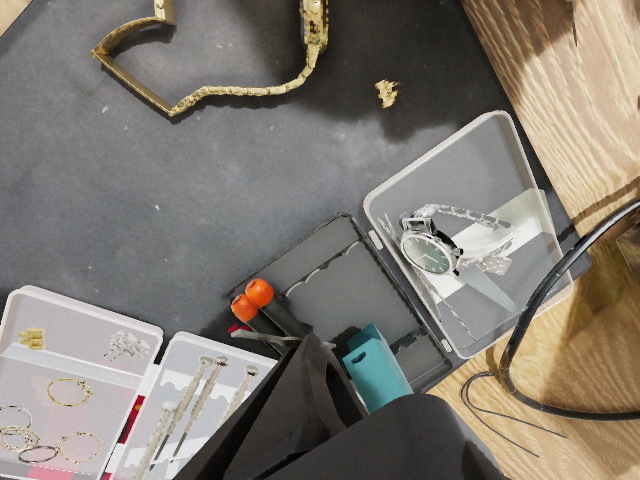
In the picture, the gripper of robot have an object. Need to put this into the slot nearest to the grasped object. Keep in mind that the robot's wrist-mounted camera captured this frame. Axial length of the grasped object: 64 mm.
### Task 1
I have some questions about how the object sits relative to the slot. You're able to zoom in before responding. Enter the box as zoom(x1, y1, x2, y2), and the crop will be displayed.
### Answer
zoom(300, 300, 400, 400)
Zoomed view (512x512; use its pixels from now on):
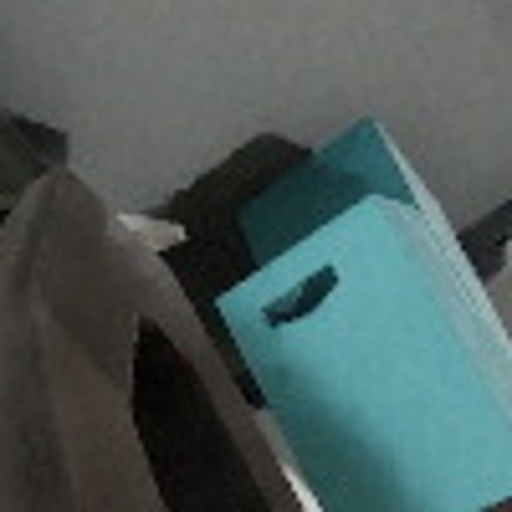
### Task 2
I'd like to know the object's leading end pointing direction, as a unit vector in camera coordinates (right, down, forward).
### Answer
[0.46, 0.34, 0.82]
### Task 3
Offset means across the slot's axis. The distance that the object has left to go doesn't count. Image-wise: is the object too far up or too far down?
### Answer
Too far up
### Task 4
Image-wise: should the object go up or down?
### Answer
Down
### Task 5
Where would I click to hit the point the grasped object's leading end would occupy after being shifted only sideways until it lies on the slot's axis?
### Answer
(236, 289)
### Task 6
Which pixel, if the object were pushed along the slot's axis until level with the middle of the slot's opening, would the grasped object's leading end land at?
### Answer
(225, 260)
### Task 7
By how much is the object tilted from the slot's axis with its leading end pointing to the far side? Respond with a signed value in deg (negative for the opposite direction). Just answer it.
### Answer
0
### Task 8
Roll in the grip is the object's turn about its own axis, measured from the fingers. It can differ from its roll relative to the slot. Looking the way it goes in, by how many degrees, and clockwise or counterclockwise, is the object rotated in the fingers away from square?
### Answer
It's rotated 11° clockwise away from square.
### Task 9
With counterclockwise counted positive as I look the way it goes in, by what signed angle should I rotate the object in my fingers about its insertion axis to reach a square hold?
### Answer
11°
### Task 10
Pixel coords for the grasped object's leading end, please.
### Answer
(155, 247)
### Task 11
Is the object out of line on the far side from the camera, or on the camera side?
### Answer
On the far side from the camera, 8 mm.
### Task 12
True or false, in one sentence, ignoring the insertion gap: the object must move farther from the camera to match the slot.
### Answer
False, it must not move farther from the camera.
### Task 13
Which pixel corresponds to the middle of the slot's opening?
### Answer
(302, 300)
